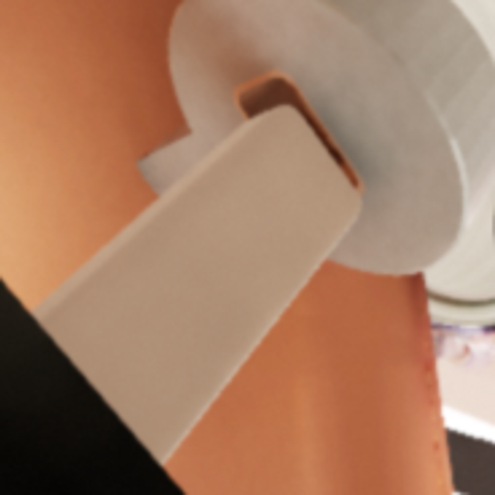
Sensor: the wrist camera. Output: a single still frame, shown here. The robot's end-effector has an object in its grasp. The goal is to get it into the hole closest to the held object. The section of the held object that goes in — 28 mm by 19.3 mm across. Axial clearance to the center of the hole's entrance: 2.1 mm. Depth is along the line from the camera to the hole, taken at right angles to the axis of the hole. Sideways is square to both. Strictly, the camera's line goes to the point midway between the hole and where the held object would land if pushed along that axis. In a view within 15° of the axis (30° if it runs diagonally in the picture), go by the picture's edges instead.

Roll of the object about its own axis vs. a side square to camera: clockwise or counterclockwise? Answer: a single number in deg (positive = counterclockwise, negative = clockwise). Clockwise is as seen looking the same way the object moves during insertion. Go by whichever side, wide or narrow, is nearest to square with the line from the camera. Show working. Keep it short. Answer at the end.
Across its leading end, its midline runs from [272, 108] to [343, 205]
Square to the camera, that would run from [264, 115] to [353, 201]
So it's rolled about 18° clockwise
So: -18
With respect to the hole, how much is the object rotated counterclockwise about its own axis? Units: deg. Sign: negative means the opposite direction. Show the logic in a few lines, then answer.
Across its leading end, its midline runs from [272, 108] to [343, 205]
Matched to the hole, that would run from [274, 108] to [342, 205]
So it's rolled about 2° counterclockwise
So: 2
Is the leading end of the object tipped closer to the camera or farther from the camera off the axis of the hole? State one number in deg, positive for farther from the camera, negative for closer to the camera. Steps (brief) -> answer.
Leading end at [308, 157]
50 mm back along its center line: [131, 345]
If it were straight, that would be at [130, 345]
The difference has a component of 1.0 px closer to the camera
At about 1.23 px/mm, that's 1.0 / 1.23 = 0.8 mm
Its tail end leans asin(0.8 / 50) = 1° that way, so its leading end points farther from the camera
So: 1
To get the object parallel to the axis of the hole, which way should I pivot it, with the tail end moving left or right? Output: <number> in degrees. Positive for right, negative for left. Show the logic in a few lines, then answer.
Leading end at [308, 157]
50 mm back along its center line: [131, 345]
If it were straight, that would be at [130, 345]
The difference has a component of 0.9 px right
At about 6.27 px/mm, that's 0.9 / 6.27 = 0.1 mm
Its tail end leans asin(0.1 / 50) = 0° that way
So: 0
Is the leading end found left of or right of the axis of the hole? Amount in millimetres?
Right, 4.6 mm
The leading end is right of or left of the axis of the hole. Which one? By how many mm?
Right, 4.6 mm
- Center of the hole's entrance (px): [295, 140]
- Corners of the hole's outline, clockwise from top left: [231, 96], [284, 72], [365, 190], [304, 198]
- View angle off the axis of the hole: 56°
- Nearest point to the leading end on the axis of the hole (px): [289, 146]
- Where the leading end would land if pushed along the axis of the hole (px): [314, 151]
